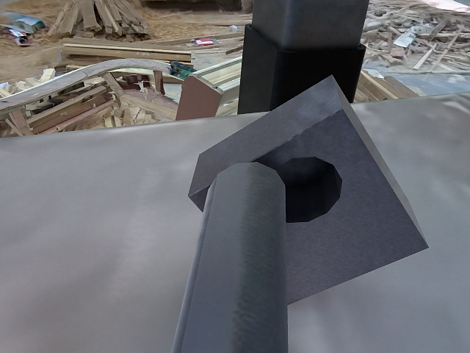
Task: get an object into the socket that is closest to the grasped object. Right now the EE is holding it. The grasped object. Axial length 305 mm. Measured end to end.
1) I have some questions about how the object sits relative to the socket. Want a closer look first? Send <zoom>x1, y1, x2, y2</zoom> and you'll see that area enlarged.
<zoom>140, 83, 410, 353</zoom>
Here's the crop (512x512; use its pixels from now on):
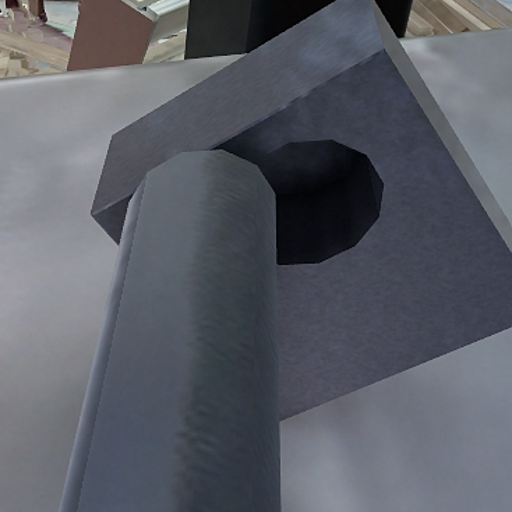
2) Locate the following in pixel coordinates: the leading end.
(201, 213)
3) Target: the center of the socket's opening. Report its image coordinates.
(304, 205)
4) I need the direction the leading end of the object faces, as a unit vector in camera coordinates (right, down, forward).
[0.07, -0.51, 0.85]
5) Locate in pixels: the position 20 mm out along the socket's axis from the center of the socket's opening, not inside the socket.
(308, 255)
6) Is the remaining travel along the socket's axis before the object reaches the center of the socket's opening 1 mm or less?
no
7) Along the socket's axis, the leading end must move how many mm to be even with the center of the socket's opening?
7.4 mm
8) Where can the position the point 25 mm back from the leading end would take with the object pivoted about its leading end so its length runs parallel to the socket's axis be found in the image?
(195, 279)
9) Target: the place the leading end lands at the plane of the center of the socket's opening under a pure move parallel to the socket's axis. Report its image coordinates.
(202, 196)
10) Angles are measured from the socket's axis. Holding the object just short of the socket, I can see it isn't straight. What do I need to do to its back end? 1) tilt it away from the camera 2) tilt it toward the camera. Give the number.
1
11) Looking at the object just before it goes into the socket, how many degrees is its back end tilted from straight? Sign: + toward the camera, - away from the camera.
+2°
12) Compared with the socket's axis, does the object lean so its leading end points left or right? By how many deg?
0 degrees
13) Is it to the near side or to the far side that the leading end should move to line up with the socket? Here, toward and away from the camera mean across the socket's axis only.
far side
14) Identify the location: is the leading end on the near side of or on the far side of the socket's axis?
near side
